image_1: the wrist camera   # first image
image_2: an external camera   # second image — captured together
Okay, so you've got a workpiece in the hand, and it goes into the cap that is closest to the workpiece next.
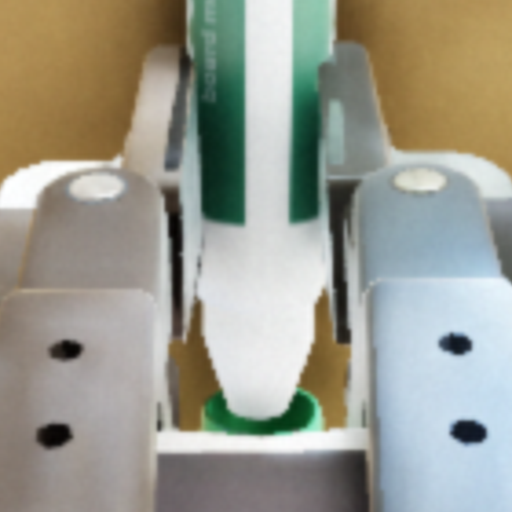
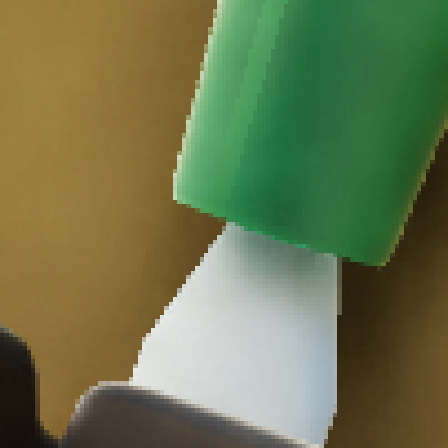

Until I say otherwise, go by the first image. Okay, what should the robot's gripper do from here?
It's lined up and straight, so push it straight in.
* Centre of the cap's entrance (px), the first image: (261, 408)
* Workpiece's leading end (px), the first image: (258, 405)
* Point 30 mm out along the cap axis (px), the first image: (264, 196)
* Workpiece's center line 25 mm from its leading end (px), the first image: (259, 229)
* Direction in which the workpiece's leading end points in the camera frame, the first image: [0.00, 0.95, 0.31]
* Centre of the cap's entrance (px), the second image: (278, 231)
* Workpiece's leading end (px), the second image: (284, 238)
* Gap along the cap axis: 0 mm
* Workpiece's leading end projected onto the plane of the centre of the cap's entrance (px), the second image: (285, 234)
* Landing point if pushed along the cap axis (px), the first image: (258, 407)
